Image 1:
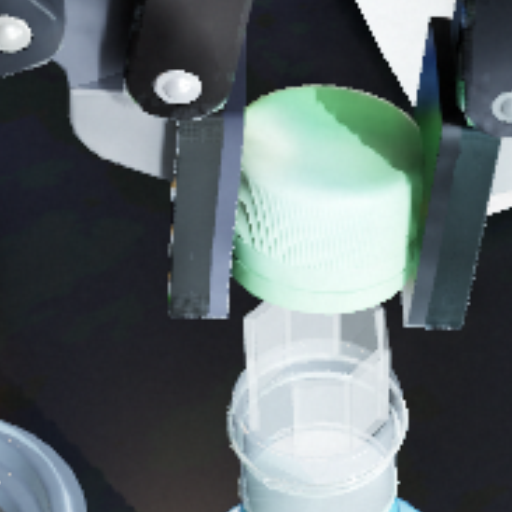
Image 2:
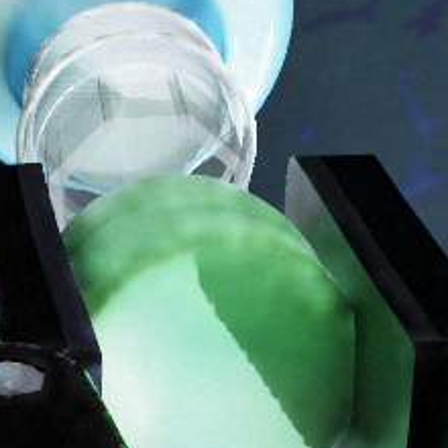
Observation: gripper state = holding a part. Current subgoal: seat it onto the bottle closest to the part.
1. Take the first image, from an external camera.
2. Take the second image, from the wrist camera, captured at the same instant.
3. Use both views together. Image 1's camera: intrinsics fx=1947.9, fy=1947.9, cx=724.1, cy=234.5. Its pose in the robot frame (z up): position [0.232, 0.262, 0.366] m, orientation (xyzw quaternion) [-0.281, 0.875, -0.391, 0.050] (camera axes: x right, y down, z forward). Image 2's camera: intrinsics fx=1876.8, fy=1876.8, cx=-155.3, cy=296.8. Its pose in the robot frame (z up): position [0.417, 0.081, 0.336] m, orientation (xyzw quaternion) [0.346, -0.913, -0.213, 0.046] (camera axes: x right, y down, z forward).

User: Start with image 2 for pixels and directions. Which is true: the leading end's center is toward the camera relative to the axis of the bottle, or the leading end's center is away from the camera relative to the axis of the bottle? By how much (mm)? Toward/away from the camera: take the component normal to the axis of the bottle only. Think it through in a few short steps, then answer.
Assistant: Image 2: leading end at (169, 305), bottle at (149, 209)
Image 1: leading end at (318, 252), bottle at (316, 334)
Let g be the gap along the axis, d the offset away from image 2's camera, and s the offset to the right in image 2
s ≈ 0.0 mm
In image 2 it looks 8.9 mm out along the axis: 0.39 g + 0.92 d = 8.9
In image 1 it looks 10.8 mm out along the axis: 0.68 g - 0.71 d + 0.18 s = 10.8
Solving: g = 18.0 mm, d = 2.0 mm
=> 2.0 mm away
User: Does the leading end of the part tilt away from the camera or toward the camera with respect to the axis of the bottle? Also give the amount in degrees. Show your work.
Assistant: If it were straight, the part would be seen about 26° from end-on
It's seen about 23° from end-on
Its rear end leans 26 - 23 = 3° toward the camera, so its leading end points away from the camera
=> 3° away
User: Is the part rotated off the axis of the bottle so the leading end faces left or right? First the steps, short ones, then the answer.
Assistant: Leading end at (169, 305)
10 mm back along its center line: (192, 345)
If it were straight, that would be at (180, 355)
The difference has a component of 13.6 px right
At about 11.87 px/mm, that's 13.6 / 11.87 = 1.1 mm
Its rear end leans asin(1.1 / 10) = 6° that way, so its leading end points left
=> Left
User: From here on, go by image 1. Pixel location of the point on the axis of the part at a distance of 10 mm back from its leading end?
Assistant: (325, 192)
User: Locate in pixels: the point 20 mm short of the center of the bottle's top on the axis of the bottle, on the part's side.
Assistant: (314, 231)
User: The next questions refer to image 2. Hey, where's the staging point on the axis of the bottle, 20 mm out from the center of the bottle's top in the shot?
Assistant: (167, 294)
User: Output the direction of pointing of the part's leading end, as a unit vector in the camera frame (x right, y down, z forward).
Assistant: [-0.03, -0.33, 0.94]
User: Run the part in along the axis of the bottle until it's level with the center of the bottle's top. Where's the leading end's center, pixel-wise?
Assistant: (152, 228)
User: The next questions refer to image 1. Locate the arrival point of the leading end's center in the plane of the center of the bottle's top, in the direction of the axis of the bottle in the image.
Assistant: (320, 344)
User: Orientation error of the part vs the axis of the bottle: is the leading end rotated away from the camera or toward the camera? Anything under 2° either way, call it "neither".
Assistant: Toward
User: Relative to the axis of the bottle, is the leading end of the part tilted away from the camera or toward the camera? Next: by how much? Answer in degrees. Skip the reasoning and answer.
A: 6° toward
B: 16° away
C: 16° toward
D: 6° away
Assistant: A
